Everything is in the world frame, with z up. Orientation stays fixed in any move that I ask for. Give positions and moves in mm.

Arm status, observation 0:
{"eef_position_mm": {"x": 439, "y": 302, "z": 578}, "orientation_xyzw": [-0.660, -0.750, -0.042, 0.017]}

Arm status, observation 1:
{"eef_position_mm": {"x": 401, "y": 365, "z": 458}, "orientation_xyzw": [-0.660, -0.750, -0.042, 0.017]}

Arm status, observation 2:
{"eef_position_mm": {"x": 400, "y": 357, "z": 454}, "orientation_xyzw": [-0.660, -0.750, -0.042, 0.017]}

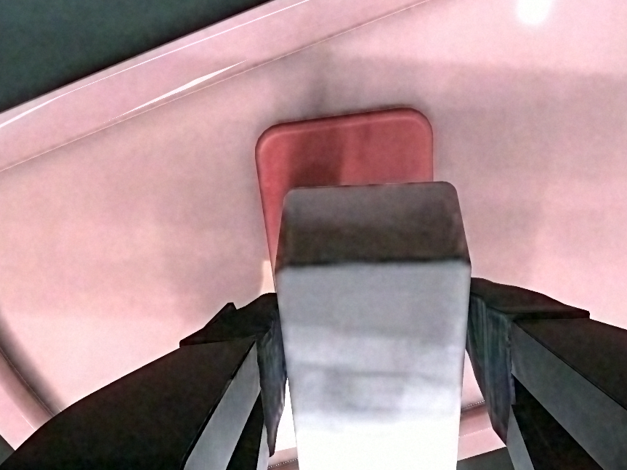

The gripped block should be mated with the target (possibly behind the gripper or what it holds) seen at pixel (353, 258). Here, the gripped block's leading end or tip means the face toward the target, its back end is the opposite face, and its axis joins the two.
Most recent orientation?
[-0.660, -0.750, -0.042, 0.017]

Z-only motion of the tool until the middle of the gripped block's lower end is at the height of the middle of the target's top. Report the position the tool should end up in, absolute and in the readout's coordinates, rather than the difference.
{"x": 400, "y": 357, "z": 417}

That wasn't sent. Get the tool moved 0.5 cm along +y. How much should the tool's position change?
{"x": 0, "y": 5, "z": 0}
